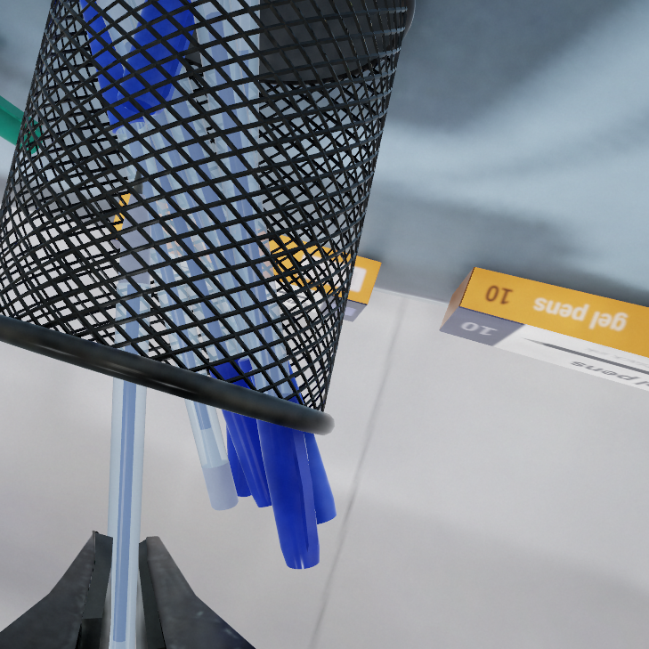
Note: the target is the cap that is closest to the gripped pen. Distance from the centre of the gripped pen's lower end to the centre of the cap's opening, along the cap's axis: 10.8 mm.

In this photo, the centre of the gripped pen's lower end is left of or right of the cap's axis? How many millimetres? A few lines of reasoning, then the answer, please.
Leading end at [138, 166], cap at [138, 106]
Gap along the axis ≈ 10.8 mm
Pushed straight in, it lands at [153, 116]
Its miss has a component of 17.4 px right
Scale that way ≈ 4.8 px/mm
Offset = 17.4 / 4.8 = 3.6 mm
=> right, 3.6 mm
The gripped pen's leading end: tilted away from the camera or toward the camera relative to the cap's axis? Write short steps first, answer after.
If it were straight, the gripped pen would be seen about 75° from end-on
It's seen about 74° from end-on
Its tail end leans 75 - 74 = 1° toward the camera, so its leading end points away from the camera
=> away
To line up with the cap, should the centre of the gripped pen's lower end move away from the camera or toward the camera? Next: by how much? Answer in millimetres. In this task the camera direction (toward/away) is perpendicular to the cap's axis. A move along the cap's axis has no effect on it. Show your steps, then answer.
Leading end at [138, 166], cap at [138, 106]
Gap along the axis ≈ 10.8 mm
Pushed straight in, it lands at [153, 116]
Its miss has a component of 4.8 px away from the camera
Scale that way ≈ 1.74 px/mm
Offset = 4.8 / 1.74 = 2.8 mm
=> toward, 2.8 mm
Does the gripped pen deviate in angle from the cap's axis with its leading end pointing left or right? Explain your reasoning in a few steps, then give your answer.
Leading end at [138, 166]
50 mm back along its center line: [129, 399]
If it were straight, that would be at [74, 390]
The difference has a component of 55.0 px right
At about 4.52 px/mm, that's 55.0 / 4.52 = 12.2 mm
Its tail end leans asin(12.2 / 50) = 14° that way, so its leading end points left
=> left
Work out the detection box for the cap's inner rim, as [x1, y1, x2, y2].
[121, 97, 155, 114]
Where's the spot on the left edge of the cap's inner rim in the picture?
[120, 100]
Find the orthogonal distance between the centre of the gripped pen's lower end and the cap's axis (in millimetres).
4.6 mm
